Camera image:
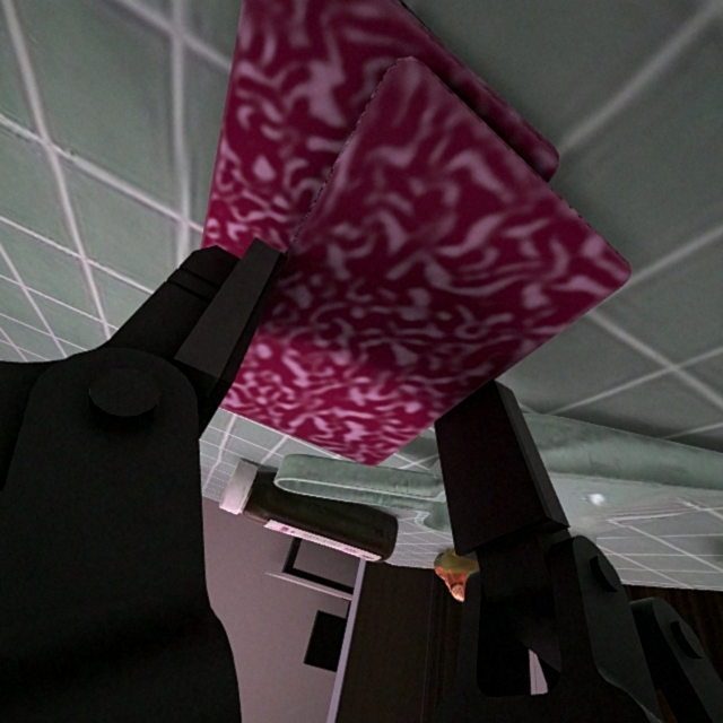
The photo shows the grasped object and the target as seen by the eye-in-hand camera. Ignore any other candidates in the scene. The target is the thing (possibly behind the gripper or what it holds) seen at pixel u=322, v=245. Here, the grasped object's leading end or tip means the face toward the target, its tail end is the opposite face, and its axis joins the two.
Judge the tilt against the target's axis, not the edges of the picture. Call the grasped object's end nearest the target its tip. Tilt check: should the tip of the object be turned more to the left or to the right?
right
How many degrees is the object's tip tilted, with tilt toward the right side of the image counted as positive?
-8°
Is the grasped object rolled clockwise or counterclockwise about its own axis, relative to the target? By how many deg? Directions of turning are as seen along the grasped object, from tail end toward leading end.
1 degree clockwise
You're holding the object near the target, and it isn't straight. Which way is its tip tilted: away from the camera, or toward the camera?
away
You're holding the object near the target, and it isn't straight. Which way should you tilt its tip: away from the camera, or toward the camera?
toward
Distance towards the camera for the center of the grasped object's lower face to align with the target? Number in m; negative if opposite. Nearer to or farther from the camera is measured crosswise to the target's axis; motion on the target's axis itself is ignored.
0.006
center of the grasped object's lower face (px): (379, 344)
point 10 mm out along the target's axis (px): (309, 271)
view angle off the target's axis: 40 degrees
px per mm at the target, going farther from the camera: 3.2
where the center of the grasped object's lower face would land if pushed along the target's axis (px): (393, 294)
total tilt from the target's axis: 17 degrees
